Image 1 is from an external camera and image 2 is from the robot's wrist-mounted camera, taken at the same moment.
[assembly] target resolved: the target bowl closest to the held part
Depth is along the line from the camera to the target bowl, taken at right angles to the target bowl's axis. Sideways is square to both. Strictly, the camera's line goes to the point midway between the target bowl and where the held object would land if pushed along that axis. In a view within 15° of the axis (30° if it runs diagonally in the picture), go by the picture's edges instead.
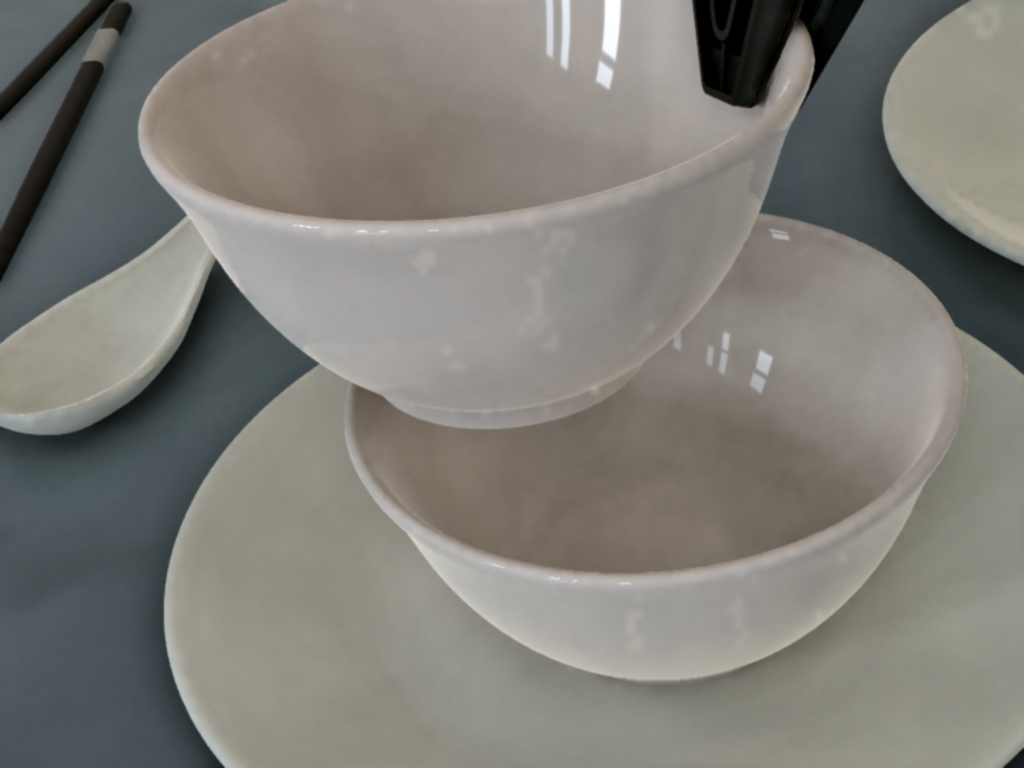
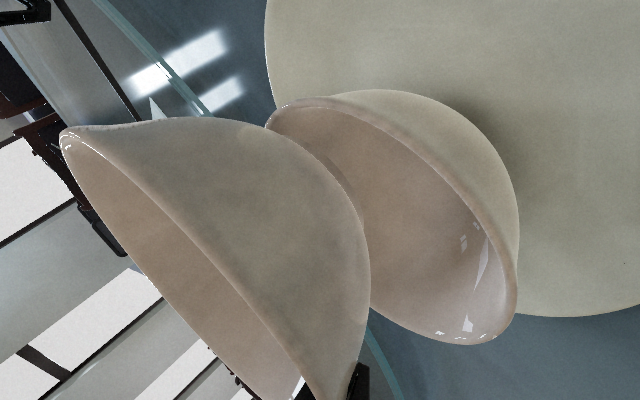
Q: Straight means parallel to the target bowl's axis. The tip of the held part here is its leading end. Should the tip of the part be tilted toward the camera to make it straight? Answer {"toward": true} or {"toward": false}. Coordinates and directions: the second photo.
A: {"toward": true}

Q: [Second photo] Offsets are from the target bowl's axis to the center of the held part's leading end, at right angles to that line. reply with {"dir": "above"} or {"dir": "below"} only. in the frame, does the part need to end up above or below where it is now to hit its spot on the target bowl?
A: {"dir": "below"}

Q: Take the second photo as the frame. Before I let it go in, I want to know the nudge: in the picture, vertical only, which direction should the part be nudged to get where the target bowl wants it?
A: Down
